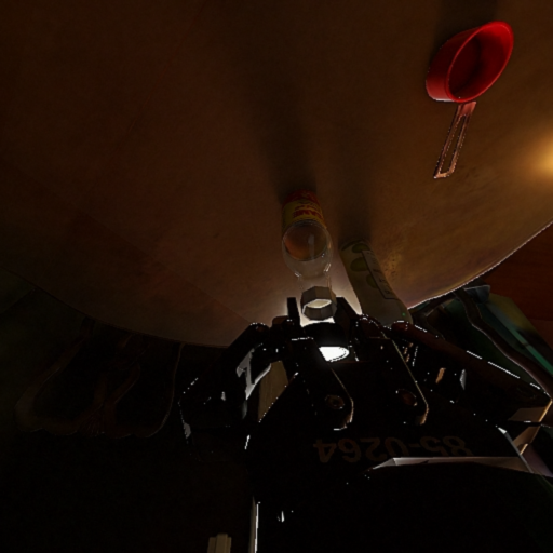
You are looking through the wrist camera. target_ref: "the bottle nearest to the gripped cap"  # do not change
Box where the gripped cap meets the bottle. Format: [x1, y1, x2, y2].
[270, 270, 380, 380]
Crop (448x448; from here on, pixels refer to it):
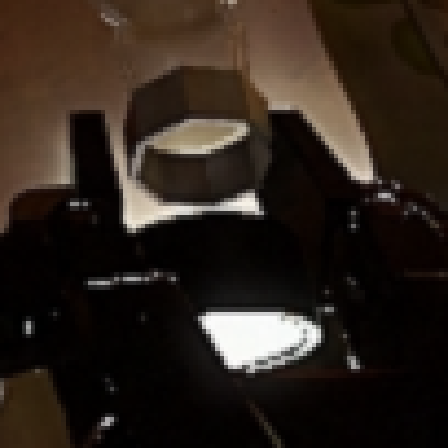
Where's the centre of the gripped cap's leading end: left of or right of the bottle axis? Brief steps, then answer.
Leading end at (199, 251), bottle at (204, 166)
Gap along the axis ≈ 18.4 mm
Pushed straight on, it lands at (186, 170)
Its miss has a component of 18.5 px left
Scale that way ≈ 5.13 px/mm
Offset = 18.5 / 5.13 = 3.6 mm
Answer: Left
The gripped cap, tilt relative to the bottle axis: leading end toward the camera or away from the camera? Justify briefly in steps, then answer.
If it were straight, the gripped cap would be seen about 59° from end-on
It's seen about 68° from end-on
Its rear end leans 68 - 59 = 9° away from the camera, so its leading end points toward the camera
Answer: Toward
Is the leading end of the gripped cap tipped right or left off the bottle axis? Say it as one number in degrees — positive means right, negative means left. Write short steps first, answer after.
Leading end at (199, 251)
10 mm back along its center line: (208, 306)
If it were straight, that would be at (207, 302)
The difference has a component of 0.4 px right
At about 5.85 px/mm, that's 0.4 / 5.85 = 0.1 mm
Its rear end leans asin(0.1 / 10) = 1° that way, so its leading end points left
Answer: -1
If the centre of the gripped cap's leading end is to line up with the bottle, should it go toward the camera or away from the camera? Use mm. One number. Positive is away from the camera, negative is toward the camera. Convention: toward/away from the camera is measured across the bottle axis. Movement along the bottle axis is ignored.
-0.4
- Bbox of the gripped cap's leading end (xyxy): [103, 207, 297, 288]
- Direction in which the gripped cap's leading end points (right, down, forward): [-0.03, -0.78, 0.63]
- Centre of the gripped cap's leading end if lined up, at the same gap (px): (219, 248)
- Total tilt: 9°
